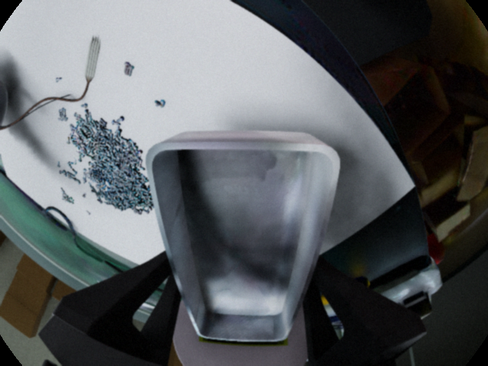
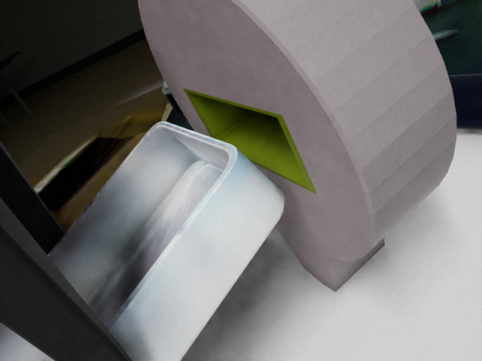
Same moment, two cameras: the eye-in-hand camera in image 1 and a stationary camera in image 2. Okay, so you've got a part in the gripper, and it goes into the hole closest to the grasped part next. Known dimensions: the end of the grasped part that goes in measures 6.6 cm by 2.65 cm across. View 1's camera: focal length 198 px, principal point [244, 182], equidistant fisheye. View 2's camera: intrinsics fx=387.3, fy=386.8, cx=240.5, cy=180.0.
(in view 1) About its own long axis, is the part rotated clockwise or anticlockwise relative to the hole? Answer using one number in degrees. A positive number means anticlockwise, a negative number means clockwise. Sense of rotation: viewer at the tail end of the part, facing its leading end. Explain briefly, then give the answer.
Across its leading end, its midline runs from [205, 324] to [280, 327]
Matched to the hole, that would run from [205, 324] to [280, 326]
So it's rolled about 0°
=> 0
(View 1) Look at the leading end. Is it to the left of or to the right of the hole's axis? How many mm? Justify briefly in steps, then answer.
Leading end at [242, 327], hole at [244, 329]
Gap along the axis ≈ 11.9 mm
Pushed straight in, it lands at [242, 329]
Its miss has a component of 2.3 px to the left
Scale that way ≈ 1.19 px/mm
Offset = 2.3 / 1.19 = 1.9 mm
=> left, 1.9 mm
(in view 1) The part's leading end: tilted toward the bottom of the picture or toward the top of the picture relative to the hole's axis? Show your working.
Leading end at [242, 327]
50 mm back along its center line: [242, 293]
If it were straight, that would be at [247, 313]
The difference has a component of 20.9 px toward the top of the picture
At about 1.52 px/mm, that's 20.9 / 1.52 = 13.7 mm
Its tail end leans asin(13.7 / 50) = 16° that way, so its leading end points toward the bottom of the picture
=> down
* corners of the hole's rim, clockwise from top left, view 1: [206, 311], [283, 315], [284, 344], [202, 340]
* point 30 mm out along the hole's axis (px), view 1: [246, 323]
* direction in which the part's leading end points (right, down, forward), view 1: [0.00, 0.92, 0.39]
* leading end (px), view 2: [217, 153]
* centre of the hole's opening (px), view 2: [239, 133]
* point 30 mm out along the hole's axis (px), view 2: [175, 181]
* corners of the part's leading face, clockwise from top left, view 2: [160, 119], [240, 147], [290, 195], [203, 156]
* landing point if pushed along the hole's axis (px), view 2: [242, 134]
